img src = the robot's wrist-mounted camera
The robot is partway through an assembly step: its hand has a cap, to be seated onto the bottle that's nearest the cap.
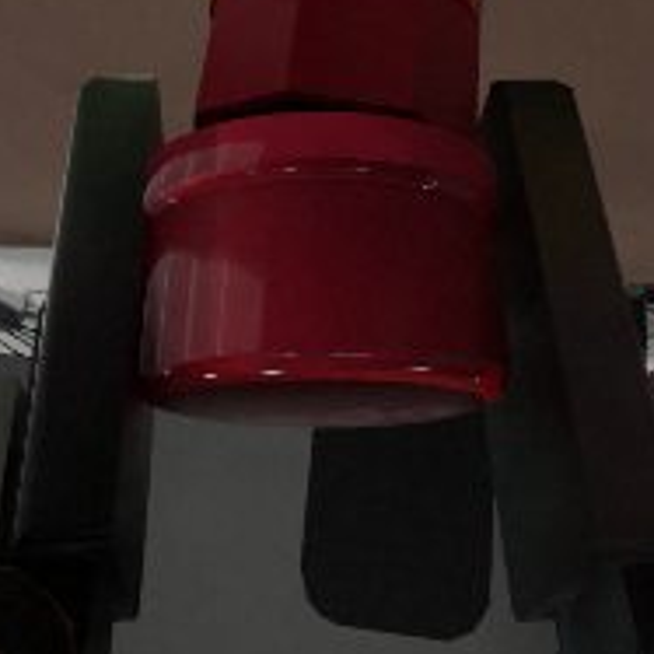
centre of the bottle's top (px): [328, 157]
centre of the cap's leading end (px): [317, 185]
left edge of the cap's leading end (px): [141, 184]
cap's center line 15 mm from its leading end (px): [319, 373]
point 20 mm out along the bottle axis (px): [299, 412]
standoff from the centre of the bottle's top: 2 mm
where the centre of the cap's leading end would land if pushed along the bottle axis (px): [320, 163]
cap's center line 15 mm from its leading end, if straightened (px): [295, 372]
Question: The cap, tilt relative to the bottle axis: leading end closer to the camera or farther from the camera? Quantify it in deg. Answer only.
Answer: 0 deg
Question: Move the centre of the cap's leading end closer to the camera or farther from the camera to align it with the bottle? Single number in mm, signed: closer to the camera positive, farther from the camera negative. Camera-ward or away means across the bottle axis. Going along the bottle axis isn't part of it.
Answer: 2
